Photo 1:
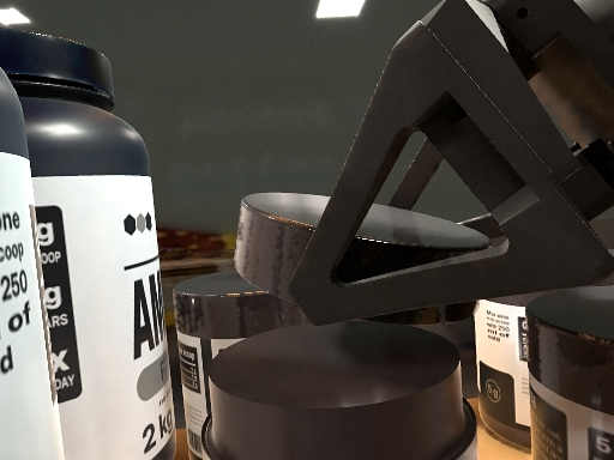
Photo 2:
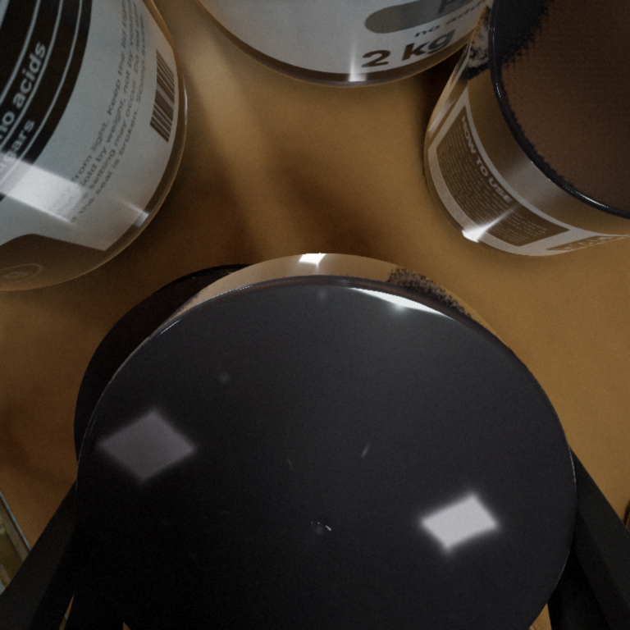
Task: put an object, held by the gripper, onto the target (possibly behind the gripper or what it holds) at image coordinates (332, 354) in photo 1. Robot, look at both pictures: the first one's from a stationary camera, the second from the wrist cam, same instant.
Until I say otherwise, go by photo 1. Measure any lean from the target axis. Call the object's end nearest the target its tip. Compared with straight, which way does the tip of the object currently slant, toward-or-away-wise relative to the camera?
Away from the camera

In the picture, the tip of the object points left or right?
left

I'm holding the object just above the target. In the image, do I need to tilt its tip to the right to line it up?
Yes

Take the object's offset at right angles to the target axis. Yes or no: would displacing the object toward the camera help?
Yes

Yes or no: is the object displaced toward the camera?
No

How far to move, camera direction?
23.3 mm toward the camera.

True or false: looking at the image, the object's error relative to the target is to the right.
True
